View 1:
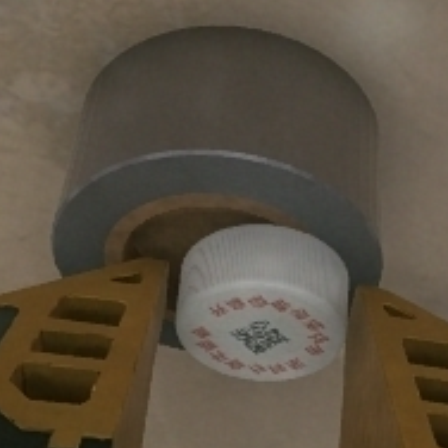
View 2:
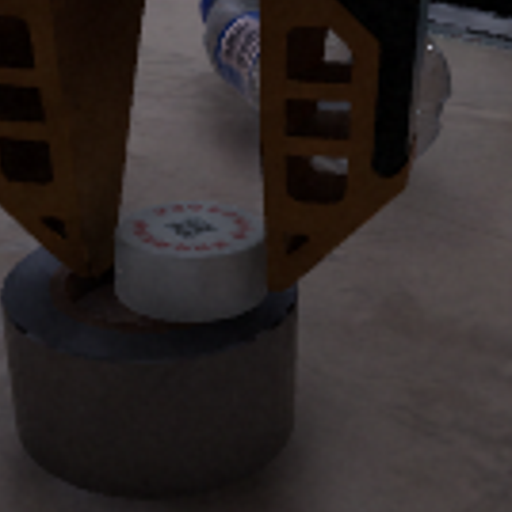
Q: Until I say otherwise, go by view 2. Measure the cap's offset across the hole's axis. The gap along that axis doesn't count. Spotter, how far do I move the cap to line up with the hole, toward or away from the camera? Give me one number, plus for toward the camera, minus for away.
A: -3 mm

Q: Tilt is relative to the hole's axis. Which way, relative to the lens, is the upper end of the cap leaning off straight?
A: Away from the lens

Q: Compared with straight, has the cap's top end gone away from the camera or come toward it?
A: Away

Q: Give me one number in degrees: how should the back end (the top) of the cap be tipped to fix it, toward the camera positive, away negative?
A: +2°

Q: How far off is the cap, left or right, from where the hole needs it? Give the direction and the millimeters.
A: 9 mm right

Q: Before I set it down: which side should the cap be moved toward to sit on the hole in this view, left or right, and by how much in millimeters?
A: Left, 9 millimeters

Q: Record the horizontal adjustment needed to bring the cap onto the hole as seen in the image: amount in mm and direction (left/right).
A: 9 mm left
